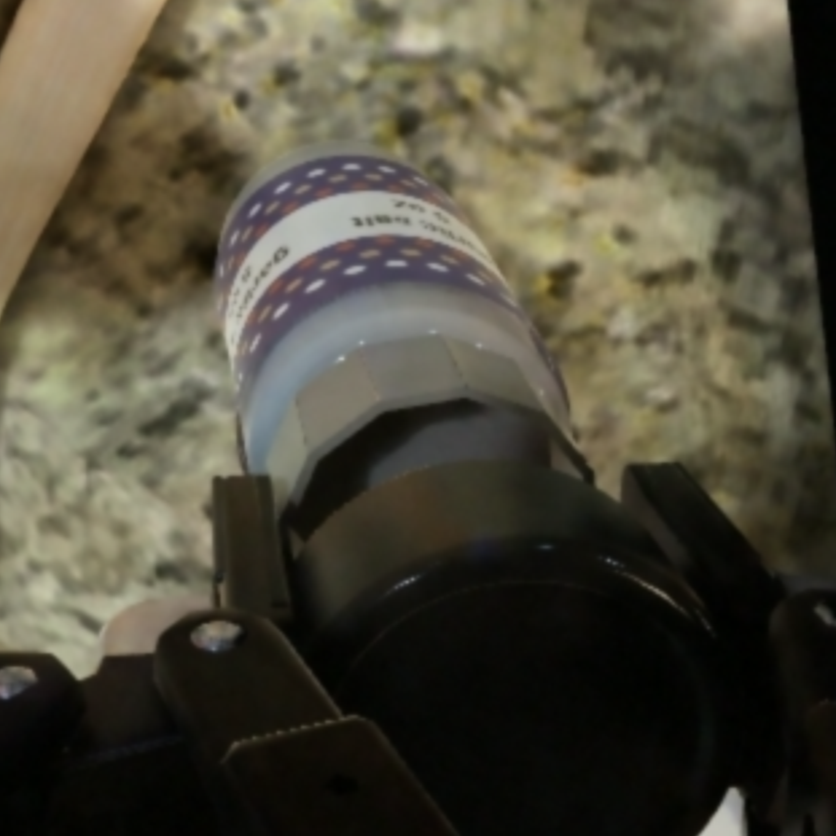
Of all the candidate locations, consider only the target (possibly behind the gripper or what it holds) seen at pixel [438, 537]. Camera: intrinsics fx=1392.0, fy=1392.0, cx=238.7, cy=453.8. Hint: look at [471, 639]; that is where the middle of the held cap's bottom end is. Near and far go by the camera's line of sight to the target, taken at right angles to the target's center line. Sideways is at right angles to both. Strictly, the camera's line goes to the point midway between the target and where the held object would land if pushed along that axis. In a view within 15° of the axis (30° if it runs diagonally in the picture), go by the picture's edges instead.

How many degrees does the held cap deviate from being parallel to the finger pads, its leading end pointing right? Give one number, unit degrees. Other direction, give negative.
0

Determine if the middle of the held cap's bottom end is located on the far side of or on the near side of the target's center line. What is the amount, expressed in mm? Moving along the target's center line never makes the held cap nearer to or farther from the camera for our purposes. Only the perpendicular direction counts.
Far side, 3.3 mm

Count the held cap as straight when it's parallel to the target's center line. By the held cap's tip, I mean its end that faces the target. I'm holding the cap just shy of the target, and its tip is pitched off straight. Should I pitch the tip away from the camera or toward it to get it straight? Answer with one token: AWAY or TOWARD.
TOWARD
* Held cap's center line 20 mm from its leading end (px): [511, 745]
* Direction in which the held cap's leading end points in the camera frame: [-0.04, -0.39, 0.92]
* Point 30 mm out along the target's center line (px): [493, 683]

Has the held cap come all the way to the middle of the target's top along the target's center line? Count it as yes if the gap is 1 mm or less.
No
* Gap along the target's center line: 17.2 mm
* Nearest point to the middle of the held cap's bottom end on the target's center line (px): [467, 614]
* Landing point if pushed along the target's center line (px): [442, 560]
